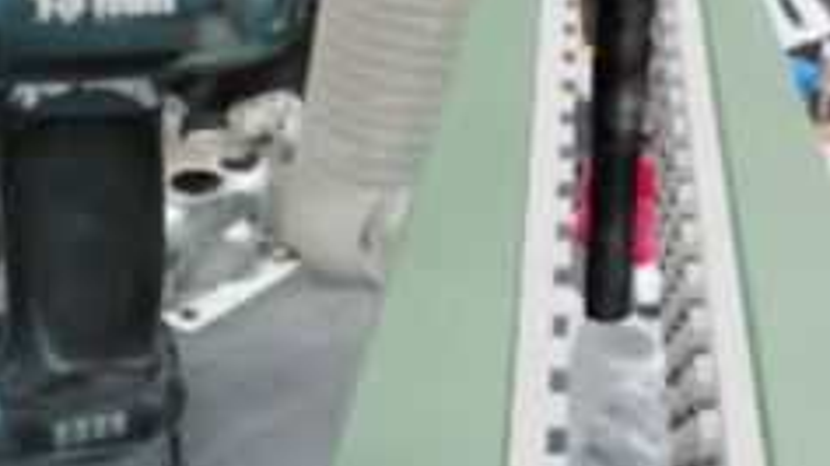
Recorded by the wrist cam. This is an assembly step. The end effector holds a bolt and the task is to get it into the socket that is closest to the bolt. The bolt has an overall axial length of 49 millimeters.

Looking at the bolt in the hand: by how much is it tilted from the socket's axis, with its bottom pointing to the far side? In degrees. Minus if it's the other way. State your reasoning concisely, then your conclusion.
If it were straight, the bolt would be seen about 59° from end-on
It's seen about 47° from end-on
Its tail end leans 59 - 47 = 12° to the near side, so its bottom points to the far side
=> 12
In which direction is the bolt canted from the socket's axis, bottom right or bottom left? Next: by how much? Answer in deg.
Right, 8 degrees
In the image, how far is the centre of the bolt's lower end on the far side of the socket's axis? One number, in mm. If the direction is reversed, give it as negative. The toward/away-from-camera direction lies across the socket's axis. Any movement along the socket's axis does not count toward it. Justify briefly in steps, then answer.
Bottom at (606, 316), socket at (625, 339)
Gap along the axis ≈ 1.1 mm
Pushed straight in, it lands at (604, 325)
Its miss has a component of 7.7 px to the far side
Scale that way ≈ 4.94 px/mm
Offset = 7.7 / 4.94 = 1.6 mm
=> 1.6
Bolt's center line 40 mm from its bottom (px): (623, 12)
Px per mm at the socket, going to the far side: 5.0
